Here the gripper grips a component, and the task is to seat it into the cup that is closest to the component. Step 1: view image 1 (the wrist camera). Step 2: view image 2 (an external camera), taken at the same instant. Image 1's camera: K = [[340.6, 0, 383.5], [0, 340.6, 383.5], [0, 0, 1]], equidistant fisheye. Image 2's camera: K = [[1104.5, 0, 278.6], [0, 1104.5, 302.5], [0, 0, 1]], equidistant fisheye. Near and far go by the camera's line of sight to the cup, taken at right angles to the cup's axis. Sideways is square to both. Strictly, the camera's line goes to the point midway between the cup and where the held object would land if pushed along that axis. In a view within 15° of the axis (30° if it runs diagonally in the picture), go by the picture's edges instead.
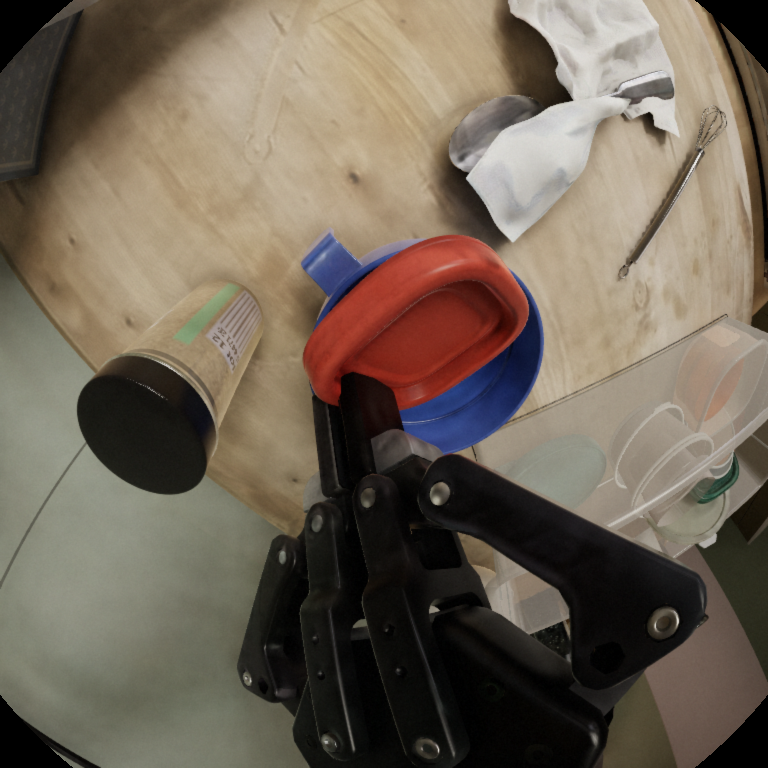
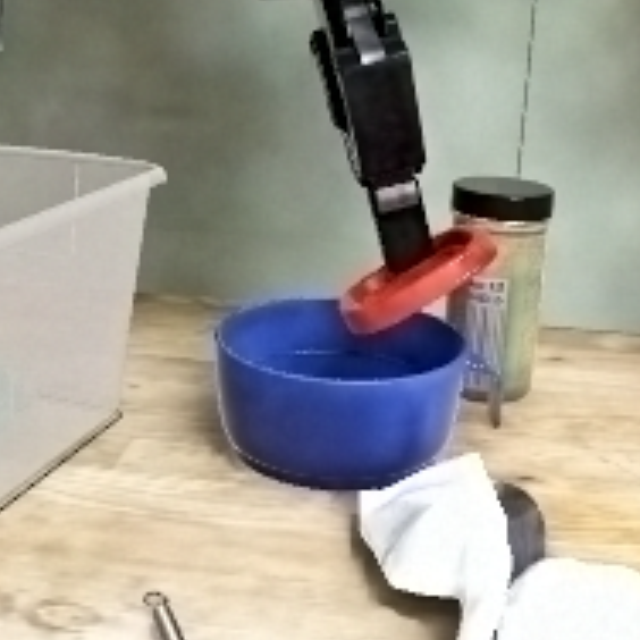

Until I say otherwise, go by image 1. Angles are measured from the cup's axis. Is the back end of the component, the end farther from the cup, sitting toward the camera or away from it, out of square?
Away from it
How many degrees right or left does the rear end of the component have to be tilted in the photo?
3° left.
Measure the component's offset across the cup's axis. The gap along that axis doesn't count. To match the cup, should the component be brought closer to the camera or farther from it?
Farther
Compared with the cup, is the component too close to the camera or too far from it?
Too close
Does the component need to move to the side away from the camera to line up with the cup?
Yes
